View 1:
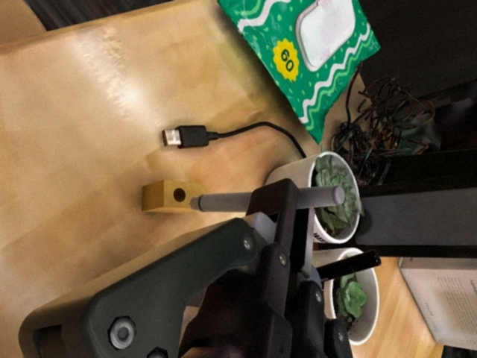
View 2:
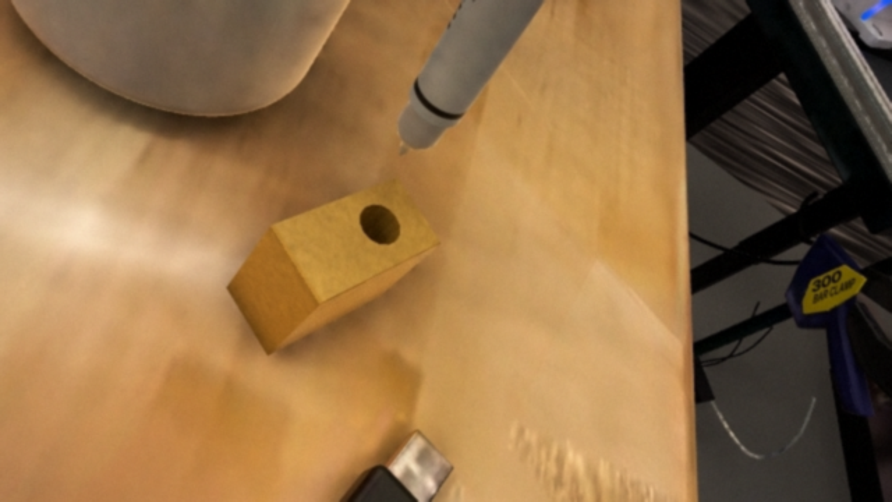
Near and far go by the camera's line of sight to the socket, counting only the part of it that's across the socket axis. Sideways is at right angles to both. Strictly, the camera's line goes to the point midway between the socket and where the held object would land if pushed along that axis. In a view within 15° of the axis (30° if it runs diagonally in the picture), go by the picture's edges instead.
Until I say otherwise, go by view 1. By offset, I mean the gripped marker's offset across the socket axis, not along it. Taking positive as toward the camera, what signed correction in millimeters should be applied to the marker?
-4.4 mm
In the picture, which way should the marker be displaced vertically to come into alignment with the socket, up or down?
Up
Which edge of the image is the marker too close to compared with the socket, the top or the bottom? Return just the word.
bottom
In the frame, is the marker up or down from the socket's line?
It's down from the line in the frame.
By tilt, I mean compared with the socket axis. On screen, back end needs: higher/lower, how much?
Higher, 5°
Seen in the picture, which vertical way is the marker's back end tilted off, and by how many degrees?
Down, 5°
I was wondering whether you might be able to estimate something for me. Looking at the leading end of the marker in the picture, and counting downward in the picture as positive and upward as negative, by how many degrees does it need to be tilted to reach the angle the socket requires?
+5°
